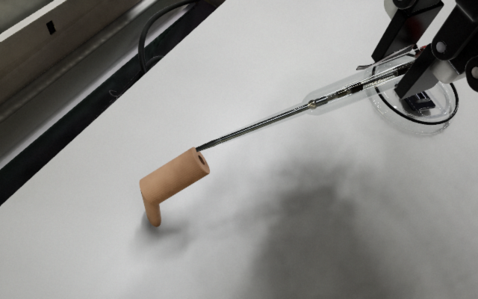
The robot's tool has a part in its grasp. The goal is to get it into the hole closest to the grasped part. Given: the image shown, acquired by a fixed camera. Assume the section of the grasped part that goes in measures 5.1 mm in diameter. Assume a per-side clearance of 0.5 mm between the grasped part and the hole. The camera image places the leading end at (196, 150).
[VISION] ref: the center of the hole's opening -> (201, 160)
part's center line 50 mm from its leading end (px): (285, 115)
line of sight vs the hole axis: 76°
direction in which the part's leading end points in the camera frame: [-0.93, 0.37, -0.06]
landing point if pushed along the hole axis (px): (193, 151)
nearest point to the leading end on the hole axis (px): (203, 158)
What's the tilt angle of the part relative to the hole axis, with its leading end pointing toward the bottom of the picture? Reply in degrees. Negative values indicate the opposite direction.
-10
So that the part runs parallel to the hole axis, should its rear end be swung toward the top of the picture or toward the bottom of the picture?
up
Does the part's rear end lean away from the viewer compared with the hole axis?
yes
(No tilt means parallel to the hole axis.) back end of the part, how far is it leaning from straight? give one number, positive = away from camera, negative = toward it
+11°
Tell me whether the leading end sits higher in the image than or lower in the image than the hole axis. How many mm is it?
higher, 6 mm
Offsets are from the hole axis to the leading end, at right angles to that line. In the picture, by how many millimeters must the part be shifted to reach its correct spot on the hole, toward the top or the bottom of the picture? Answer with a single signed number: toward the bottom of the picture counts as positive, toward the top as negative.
+6 mm
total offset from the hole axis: 8 mm
